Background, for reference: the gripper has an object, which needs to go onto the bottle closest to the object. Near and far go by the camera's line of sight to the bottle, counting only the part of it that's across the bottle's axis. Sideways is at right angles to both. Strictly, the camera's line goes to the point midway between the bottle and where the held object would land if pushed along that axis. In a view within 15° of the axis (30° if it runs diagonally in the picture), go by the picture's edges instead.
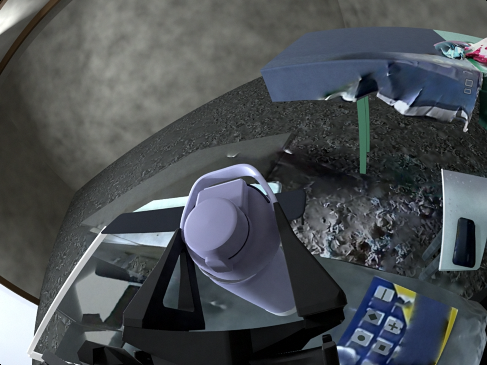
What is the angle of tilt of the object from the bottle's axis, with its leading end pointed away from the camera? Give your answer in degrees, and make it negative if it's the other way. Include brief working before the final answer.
If it were straight, the object would be seen about 38° from end-on
It's seen about 33° from end-on
Its tail end leans 38 - 33 = 5° towards the camera, so its leading end points away from the camera
So: 5
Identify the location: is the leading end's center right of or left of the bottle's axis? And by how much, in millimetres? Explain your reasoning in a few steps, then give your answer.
Leading end at (236, 235), bottle at (228, 241)
Gap along the axis ≈ 6.0 mm
Pushed straight on, it lands at (240, 239)
Its miss has a component of 10.6 px right
Scale that way ≈ 1.25 px/mm
Offset = 10.6 / 1.25 = 8.5 mm
So: 8.5 mm right
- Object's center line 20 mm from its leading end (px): (226, 224)
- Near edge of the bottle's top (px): (252, 268)
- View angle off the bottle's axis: 38 degrees
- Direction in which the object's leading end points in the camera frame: [0.35, 0.59, 0.73]
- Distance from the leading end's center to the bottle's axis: 10.4 mm
